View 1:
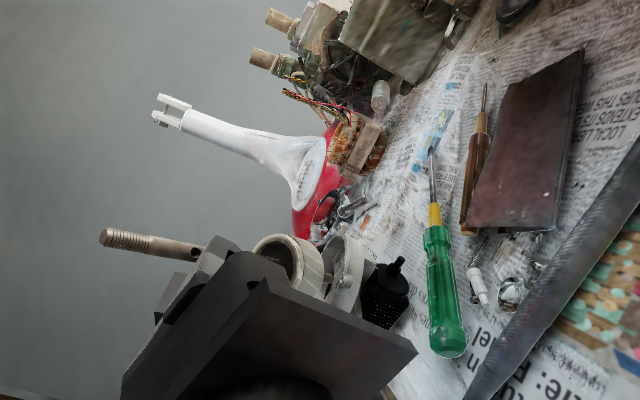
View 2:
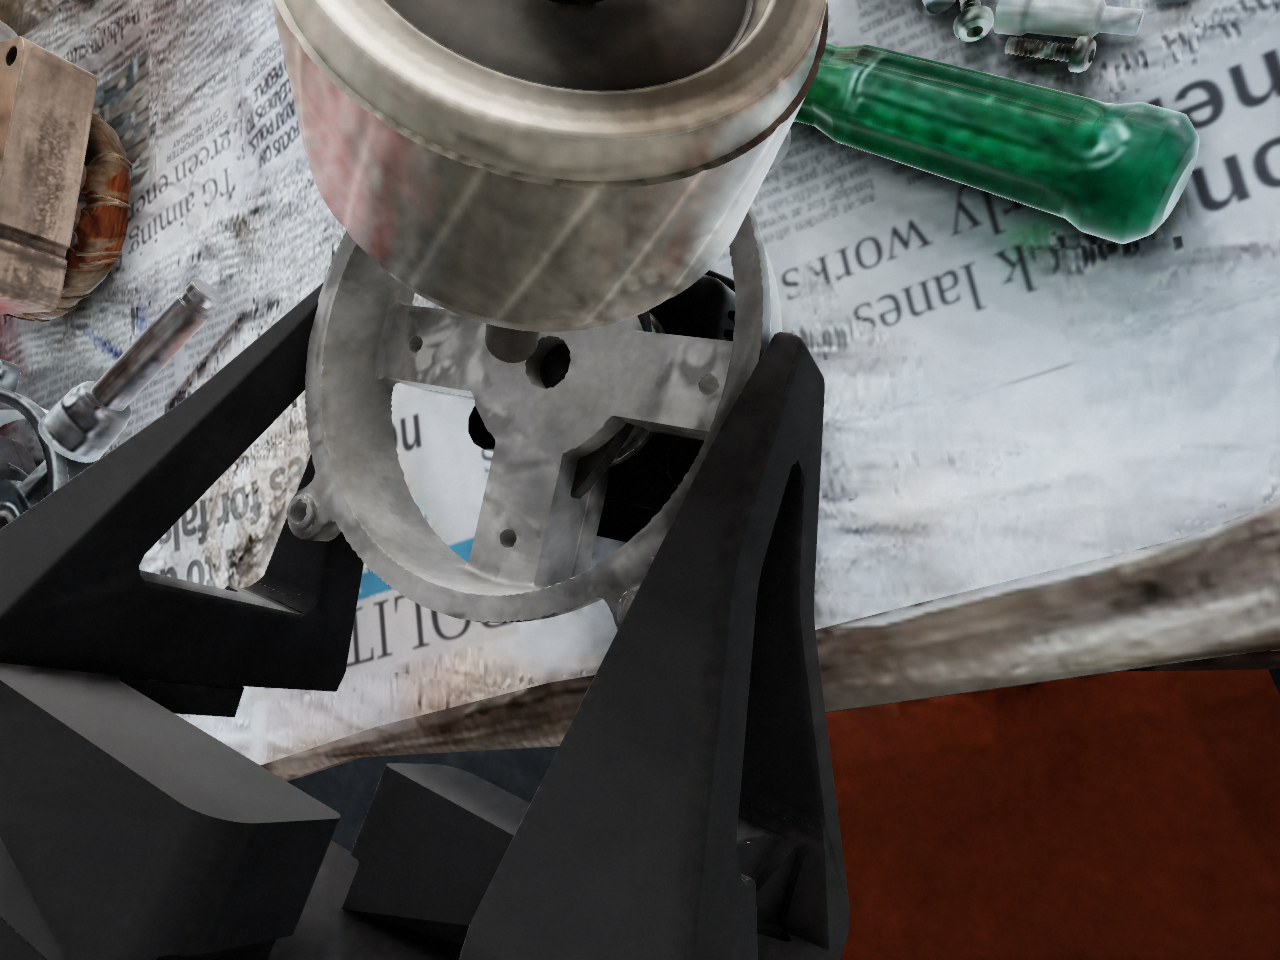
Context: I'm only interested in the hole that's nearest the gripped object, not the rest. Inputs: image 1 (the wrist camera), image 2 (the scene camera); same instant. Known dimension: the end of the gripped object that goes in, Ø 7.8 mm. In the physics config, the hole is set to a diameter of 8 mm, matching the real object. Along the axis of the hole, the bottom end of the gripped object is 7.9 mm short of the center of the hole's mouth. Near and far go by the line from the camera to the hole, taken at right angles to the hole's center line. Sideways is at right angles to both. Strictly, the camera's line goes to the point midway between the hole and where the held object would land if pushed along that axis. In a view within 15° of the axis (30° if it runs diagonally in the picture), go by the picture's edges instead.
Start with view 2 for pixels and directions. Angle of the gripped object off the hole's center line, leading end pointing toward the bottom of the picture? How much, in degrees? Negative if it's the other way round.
27.6
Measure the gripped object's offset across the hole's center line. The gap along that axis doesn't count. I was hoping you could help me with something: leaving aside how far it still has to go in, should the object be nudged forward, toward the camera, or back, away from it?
forward
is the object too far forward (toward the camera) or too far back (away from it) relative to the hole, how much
too far back, 1.8 mm
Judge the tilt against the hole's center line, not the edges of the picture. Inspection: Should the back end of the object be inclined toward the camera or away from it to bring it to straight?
The back end should be inclined 31.3° away from the camera.
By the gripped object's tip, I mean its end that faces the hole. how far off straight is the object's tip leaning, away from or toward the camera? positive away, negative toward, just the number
+31.3°
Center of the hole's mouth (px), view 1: [337, 284]
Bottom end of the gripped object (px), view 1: [329, 278]
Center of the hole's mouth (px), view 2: [547, 362]
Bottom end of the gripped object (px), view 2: [511, 339]
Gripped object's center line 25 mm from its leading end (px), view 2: [524, 240]
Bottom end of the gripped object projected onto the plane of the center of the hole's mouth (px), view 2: [541, 353]
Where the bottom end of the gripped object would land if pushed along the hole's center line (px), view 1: [338, 282]
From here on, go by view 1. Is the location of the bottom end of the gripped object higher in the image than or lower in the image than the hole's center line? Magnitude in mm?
Higher, 2.0 mm
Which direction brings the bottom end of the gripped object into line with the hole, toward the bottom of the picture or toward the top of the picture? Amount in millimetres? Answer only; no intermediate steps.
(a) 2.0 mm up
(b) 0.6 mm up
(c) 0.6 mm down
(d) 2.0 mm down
d
